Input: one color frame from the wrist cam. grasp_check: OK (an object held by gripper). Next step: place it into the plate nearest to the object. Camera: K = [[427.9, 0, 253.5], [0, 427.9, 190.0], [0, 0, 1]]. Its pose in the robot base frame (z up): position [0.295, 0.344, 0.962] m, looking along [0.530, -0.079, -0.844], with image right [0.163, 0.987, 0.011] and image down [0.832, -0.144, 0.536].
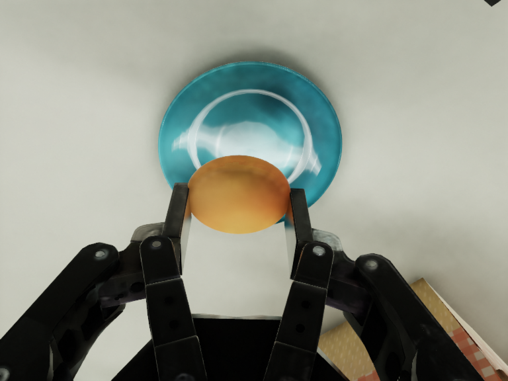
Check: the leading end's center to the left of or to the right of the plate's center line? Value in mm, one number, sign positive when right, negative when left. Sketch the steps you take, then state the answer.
Leading end at (238, 190), plate at (249, 154)
Gap along the axis ≈ 38.3 mm
Pushed straight in, it lands at (240, 152)
Its miss has a component of 9.2 px left
Scale that way ≈ 1.86 px/mm
Offset = 9.2 / 1.86 = 4.9 mm
Answer: -4.9
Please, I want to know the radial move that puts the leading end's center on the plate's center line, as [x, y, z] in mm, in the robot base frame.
[1.9, 4.7, 0.0]
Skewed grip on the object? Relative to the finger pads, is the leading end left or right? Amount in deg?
Right, 1 deg
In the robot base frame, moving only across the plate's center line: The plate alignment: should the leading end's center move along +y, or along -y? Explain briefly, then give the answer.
Move right ≈ 5.0 mm, along [0.19, 0.98, 0.00]
Move to the far side ≈ 1.0 mm, along [0.98, -0.19, 0.00]
y: 5.0 × 0.98 + 1.0 × -0.19 = 4.7 mm
Answer: +y
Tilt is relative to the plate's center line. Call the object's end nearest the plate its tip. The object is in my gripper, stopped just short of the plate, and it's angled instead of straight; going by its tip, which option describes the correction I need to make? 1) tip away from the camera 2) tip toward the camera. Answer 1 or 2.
1
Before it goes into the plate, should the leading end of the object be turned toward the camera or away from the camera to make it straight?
away
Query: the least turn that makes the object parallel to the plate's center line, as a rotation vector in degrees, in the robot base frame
[-3, -12, 0]
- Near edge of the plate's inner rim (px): (251, 64)
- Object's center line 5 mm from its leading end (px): (238, 198)
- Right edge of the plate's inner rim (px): (338, 155)
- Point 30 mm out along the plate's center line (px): (249, 183)
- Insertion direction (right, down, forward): [-0.01, -0.54, 0.84]
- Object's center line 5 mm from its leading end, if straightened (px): (238, 196)
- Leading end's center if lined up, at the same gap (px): (249, 192)
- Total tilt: 13 deg
